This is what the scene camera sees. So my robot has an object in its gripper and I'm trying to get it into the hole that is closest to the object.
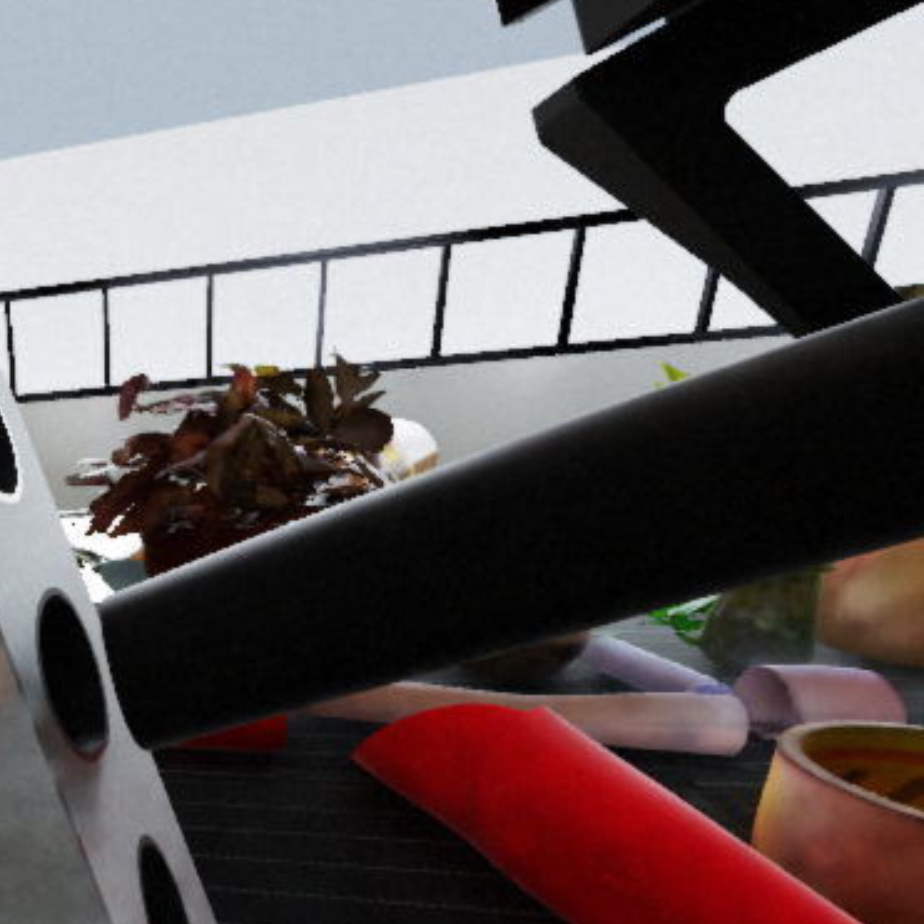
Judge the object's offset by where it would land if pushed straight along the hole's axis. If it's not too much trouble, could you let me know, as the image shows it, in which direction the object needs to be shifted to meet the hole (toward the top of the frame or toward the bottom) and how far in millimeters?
Toward the top of the frame, 3.5 mm
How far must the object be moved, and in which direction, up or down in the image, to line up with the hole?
3.5 mm up
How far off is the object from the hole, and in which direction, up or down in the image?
3.5 mm down
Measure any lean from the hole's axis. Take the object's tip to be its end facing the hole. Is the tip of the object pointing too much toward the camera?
No
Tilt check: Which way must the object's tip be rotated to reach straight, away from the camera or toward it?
The tip must be rotated 2° toward the camera.
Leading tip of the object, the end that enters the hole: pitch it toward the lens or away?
Toward the lens
